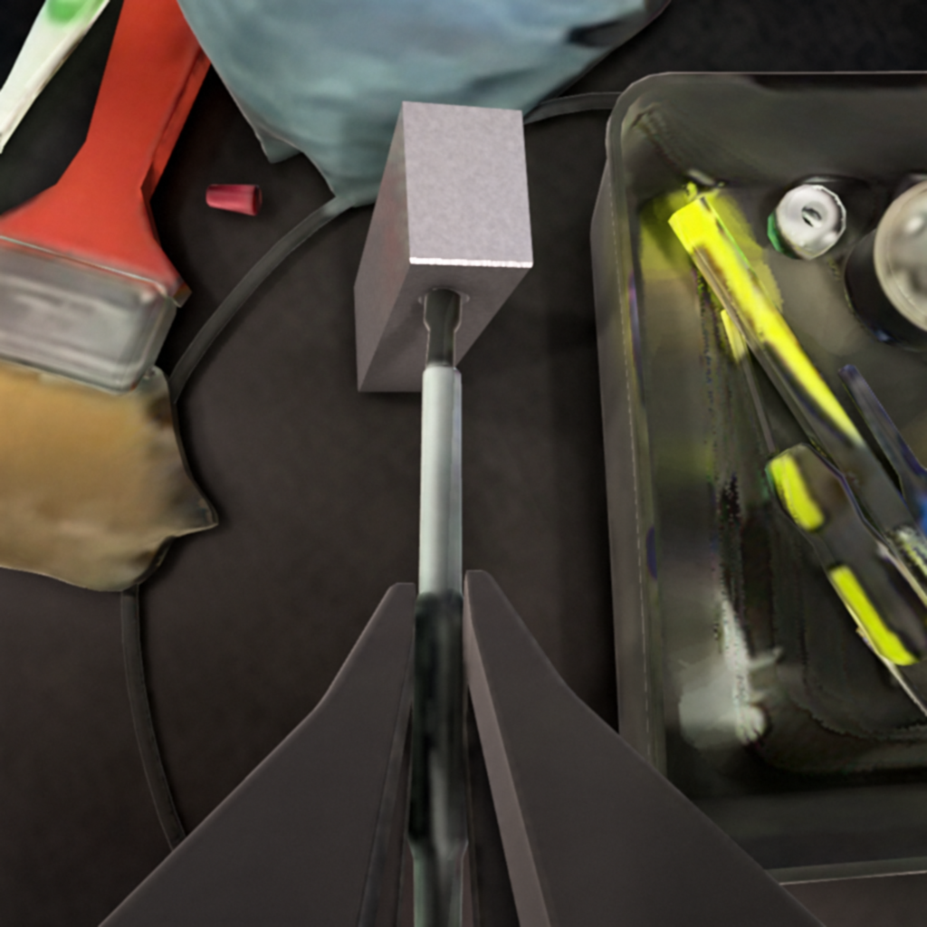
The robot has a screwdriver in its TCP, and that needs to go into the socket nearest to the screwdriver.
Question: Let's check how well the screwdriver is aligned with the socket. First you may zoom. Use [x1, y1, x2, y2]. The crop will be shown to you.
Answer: [320, 220, 580, 480]
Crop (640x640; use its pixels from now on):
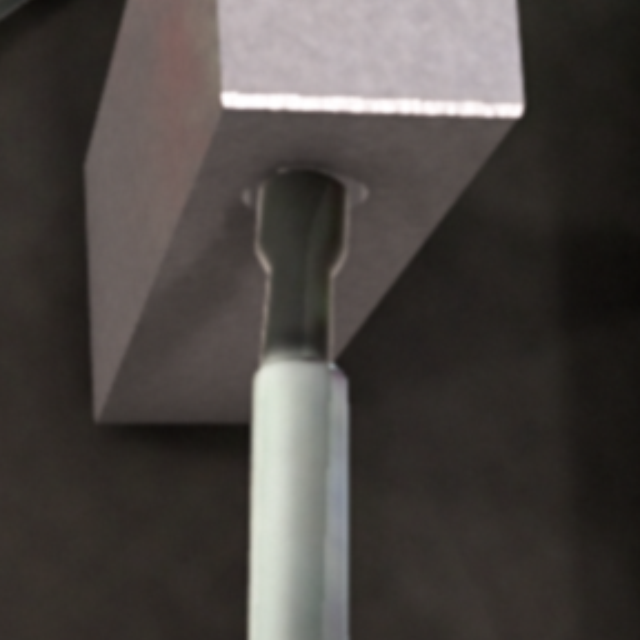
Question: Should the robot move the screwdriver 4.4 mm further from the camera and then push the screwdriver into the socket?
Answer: Not yet. Tilt the screwdriver's rear end 3° to the right and 12° further from the camera, pivoting on its leading end. Then make that move, and push it straight in.
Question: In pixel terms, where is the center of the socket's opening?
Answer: (305, 196)
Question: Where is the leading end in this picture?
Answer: (304, 186)
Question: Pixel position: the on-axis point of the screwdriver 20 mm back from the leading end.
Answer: (301, 460)
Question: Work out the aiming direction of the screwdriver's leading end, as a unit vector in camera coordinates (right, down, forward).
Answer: [0.00, -0.93, 0.36]
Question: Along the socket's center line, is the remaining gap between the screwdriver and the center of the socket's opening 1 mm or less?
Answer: Yes
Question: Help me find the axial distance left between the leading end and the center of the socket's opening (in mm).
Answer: 1.0
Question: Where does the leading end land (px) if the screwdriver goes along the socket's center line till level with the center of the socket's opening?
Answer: (303, 172)
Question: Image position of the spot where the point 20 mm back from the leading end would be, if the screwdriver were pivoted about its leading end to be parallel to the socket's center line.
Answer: (320, 480)
